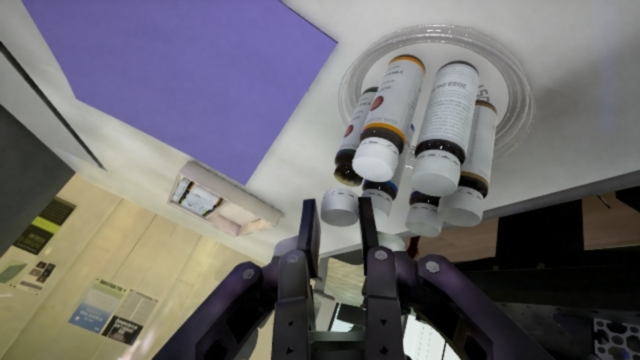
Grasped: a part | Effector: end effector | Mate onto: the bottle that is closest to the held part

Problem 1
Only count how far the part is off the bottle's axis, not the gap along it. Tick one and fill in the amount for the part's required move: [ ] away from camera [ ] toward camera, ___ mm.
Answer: Away from camera, 3 mm

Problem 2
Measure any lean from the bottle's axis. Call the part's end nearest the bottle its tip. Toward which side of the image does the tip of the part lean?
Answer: Left

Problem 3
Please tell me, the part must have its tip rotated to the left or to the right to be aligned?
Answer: To the right.

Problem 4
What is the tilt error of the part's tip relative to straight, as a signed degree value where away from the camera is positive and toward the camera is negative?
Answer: +8°
